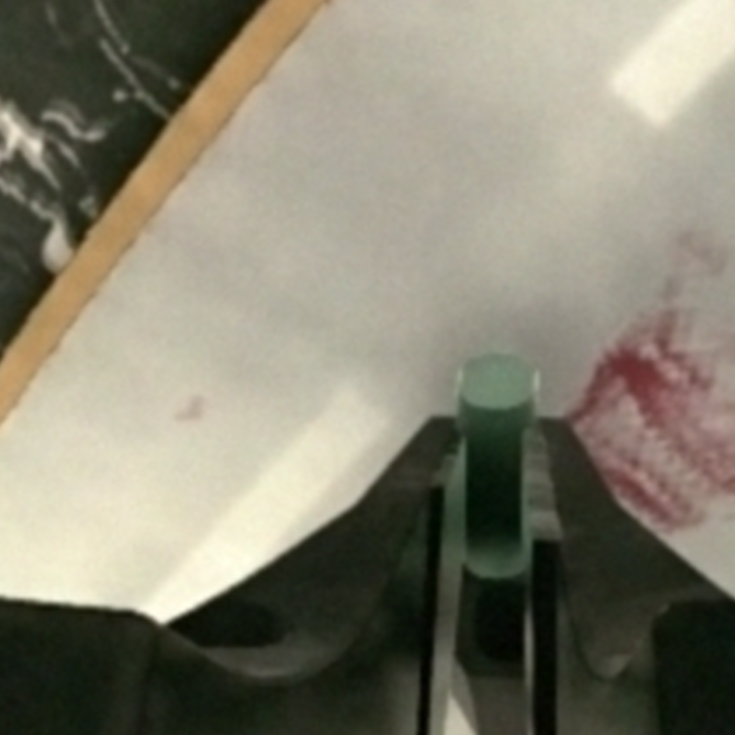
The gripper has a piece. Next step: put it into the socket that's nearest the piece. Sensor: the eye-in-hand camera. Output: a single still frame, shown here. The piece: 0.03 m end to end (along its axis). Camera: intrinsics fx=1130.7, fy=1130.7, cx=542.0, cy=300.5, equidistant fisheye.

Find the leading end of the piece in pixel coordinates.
(497, 549)
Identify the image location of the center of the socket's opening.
(508, 620)
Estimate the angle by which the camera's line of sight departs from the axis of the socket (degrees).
29
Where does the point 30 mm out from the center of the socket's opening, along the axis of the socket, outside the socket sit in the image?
(495, 513)
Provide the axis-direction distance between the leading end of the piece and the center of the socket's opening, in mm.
20.9
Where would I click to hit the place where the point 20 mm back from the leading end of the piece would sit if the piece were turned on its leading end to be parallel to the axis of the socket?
(486, 464)
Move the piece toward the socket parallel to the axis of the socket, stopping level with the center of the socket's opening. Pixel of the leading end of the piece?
(506, 620)
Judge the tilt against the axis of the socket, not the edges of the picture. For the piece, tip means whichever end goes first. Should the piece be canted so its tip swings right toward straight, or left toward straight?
Right
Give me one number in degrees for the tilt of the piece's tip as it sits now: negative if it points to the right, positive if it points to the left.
+5°
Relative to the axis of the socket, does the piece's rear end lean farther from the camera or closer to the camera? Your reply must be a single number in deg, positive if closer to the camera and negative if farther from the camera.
-12
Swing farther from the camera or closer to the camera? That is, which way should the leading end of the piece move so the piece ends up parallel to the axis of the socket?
farther
